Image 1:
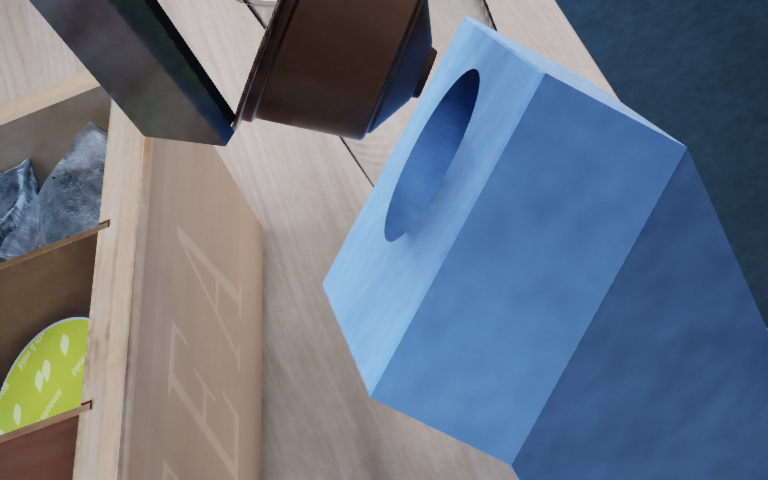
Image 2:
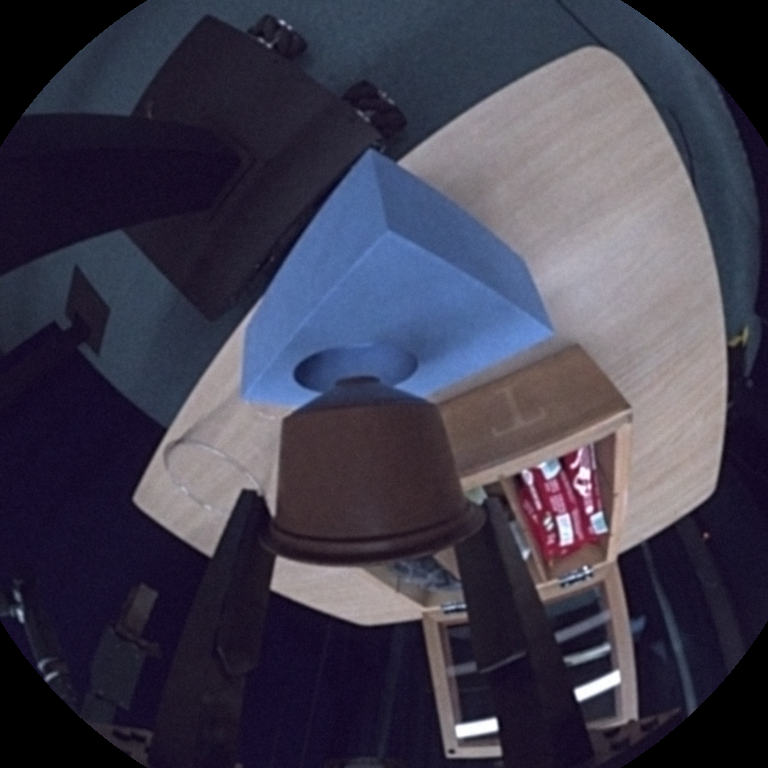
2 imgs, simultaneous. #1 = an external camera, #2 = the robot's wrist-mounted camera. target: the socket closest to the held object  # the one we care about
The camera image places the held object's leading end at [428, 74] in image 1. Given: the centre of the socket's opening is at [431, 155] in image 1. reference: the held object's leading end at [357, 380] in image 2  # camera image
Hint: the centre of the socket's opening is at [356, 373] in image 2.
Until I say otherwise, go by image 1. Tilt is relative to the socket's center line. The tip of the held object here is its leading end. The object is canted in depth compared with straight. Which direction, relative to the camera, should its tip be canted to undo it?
Away from the camera

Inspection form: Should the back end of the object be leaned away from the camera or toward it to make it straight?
The back end should be leaned 9.6° toward the camera.

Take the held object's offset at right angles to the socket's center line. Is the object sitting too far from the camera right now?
No

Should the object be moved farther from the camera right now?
Yes
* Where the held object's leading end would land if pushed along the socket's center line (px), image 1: [485, 104]
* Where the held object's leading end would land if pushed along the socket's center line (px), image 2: [352, 329]

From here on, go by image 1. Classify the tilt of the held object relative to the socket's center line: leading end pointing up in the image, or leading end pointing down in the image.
Up

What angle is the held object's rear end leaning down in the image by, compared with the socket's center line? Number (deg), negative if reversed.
5.2
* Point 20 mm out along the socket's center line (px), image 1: [355, 116]
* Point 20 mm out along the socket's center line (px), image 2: [361, 428]
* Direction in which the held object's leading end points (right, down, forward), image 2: [-0.10, -0.98, 0.16]
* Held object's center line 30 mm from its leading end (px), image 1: [300, 22]
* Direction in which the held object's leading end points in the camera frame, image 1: [0.93, 0.37, 0.04]
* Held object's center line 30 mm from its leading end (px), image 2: [369, 502]

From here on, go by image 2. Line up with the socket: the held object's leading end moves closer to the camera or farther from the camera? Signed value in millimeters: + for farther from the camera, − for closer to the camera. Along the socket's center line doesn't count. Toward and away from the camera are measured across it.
30.8

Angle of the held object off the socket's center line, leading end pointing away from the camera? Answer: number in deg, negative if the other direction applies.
-10.9

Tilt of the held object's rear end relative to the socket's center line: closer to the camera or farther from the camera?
Farther
